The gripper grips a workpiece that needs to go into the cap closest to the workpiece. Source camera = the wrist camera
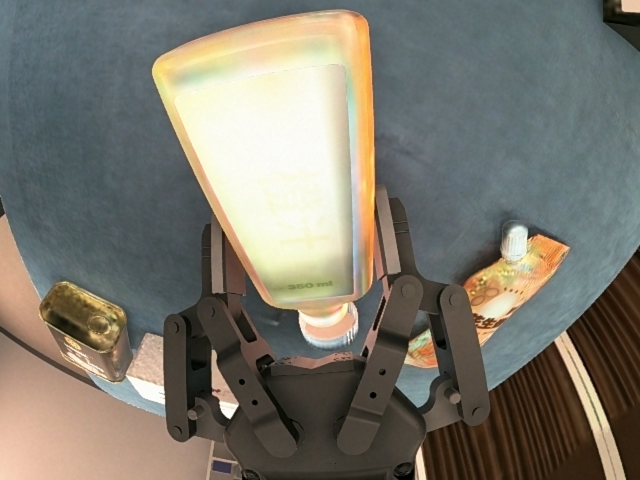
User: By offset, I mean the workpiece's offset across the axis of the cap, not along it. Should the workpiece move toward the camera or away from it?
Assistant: toward
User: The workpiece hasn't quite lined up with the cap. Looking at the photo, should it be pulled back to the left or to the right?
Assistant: It should be pulled back to the right.
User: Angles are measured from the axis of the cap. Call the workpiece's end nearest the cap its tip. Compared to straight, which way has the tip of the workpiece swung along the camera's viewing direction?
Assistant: Away from the camera
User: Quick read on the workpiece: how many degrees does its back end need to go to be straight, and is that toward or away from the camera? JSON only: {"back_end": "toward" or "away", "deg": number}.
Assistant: {"back_end": "away", "deg": 12}
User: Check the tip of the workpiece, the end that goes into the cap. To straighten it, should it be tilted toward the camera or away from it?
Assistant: Toward the camera
